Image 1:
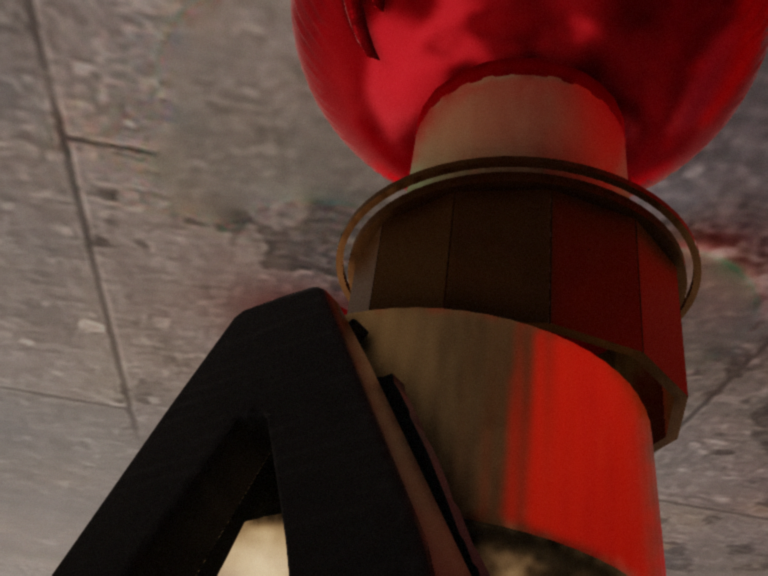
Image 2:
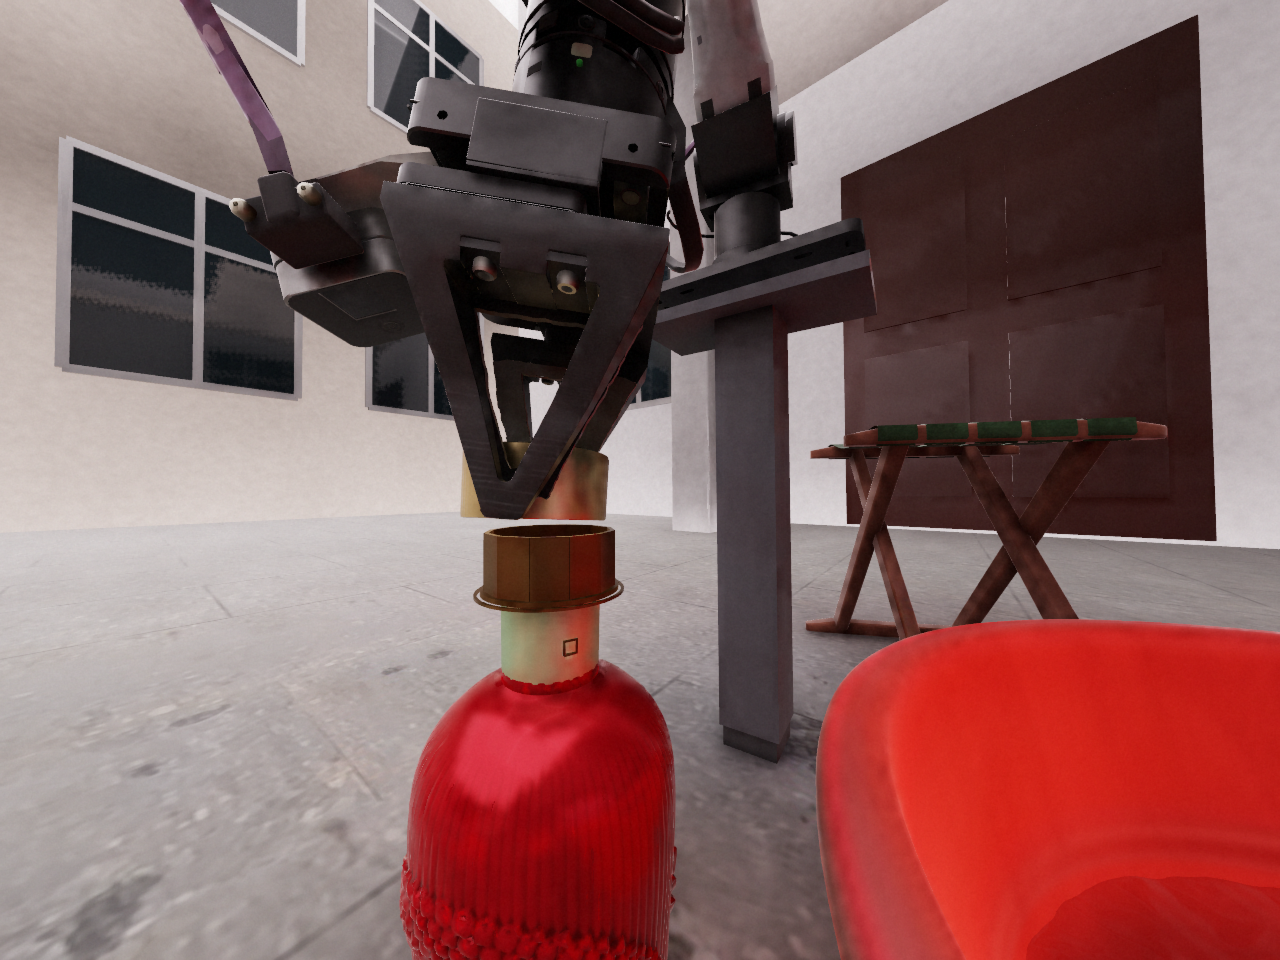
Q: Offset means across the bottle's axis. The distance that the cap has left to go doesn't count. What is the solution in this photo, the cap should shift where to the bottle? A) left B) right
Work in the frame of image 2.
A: B
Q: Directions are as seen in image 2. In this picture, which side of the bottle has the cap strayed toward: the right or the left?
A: It has strayed toward the left.
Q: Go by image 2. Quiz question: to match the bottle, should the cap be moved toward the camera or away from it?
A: Toward it
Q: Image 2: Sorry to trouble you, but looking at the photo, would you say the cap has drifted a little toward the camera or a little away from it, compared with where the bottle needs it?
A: away
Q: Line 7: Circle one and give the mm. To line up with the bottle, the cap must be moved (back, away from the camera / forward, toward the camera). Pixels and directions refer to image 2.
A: Forward, toward the camera, 5.3 mm
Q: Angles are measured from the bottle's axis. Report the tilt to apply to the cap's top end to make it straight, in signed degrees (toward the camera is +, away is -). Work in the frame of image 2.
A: +4°
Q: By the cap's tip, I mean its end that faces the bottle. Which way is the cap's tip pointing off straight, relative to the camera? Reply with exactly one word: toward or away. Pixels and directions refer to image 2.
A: toward
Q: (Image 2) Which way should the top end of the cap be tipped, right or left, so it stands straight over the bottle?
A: It should be tipped left.
